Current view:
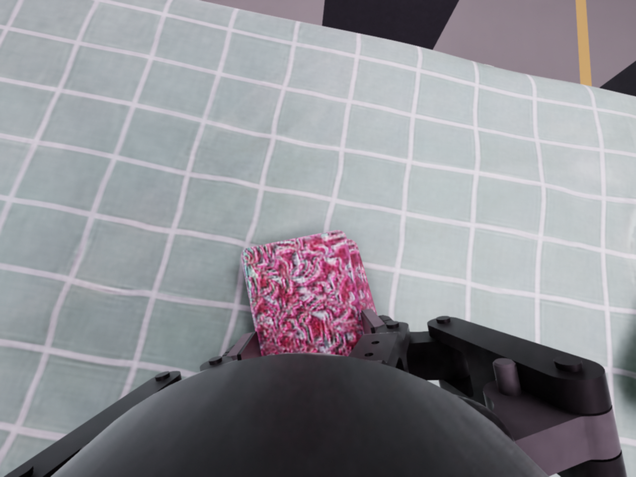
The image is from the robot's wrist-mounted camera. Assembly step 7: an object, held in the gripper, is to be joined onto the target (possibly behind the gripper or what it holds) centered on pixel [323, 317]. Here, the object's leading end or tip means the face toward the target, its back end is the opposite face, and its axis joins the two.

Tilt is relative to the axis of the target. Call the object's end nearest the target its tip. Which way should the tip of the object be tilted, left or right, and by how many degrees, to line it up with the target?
Left, 12 degrees

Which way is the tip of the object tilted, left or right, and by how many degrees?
Right, 12 degrees

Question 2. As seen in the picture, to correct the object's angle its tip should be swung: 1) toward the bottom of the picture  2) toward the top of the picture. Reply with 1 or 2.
1

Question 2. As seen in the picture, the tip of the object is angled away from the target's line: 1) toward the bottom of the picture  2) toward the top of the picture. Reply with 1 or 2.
2
